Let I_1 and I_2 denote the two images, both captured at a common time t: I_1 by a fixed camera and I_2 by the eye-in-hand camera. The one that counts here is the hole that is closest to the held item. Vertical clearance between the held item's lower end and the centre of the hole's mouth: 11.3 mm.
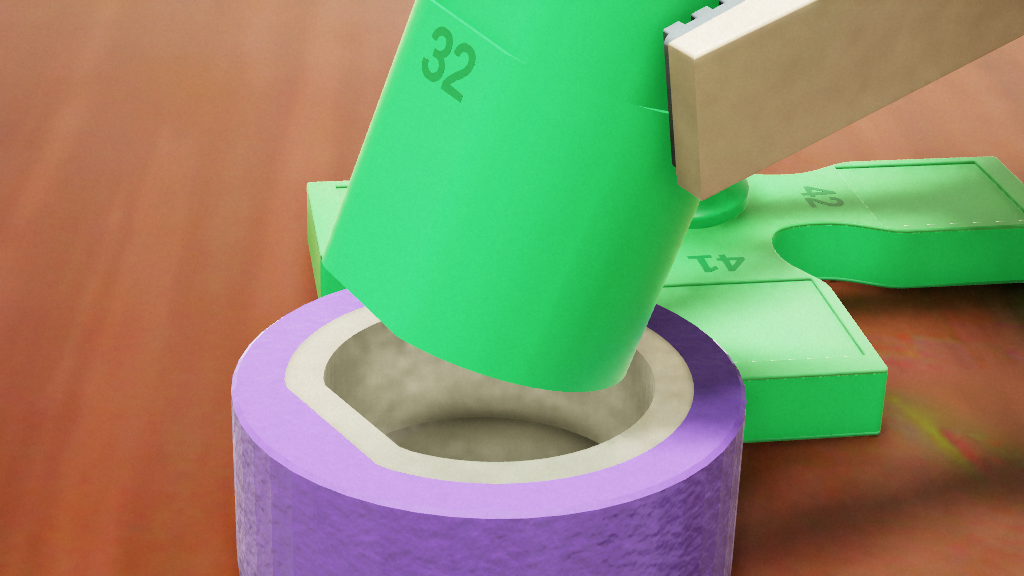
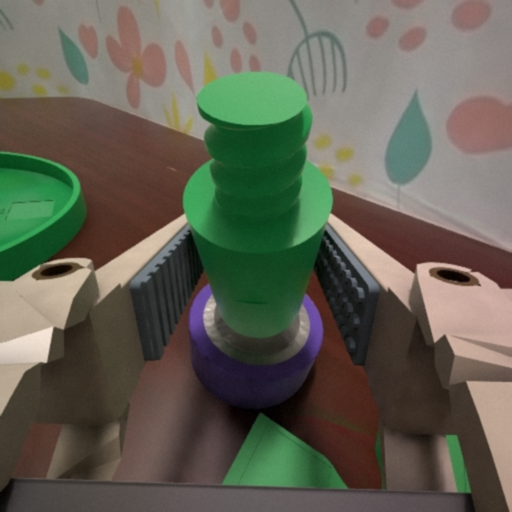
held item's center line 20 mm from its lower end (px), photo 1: [531, 170]
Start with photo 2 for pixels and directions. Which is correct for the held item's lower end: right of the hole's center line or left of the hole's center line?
left
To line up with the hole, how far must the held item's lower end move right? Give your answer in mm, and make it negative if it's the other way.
+1.2
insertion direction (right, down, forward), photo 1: [-0.03, 0.90, 0.43]
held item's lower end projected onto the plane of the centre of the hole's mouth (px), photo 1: [474, 386]
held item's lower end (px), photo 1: [476, 309]
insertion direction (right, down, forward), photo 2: [-0.13, 0.78, 0.61]
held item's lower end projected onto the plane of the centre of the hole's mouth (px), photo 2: [255, 310]
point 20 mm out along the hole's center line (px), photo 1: [493, 239]
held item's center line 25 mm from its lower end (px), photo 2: [258, 268]
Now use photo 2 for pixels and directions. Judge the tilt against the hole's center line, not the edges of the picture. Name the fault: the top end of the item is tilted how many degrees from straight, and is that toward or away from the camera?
19 degrees toward the camera
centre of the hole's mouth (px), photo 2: [257, 315]
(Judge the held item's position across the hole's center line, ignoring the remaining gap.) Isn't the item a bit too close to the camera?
No
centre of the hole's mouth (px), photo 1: [489, 377]
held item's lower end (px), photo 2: [258, 295]
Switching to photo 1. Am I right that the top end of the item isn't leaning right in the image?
No
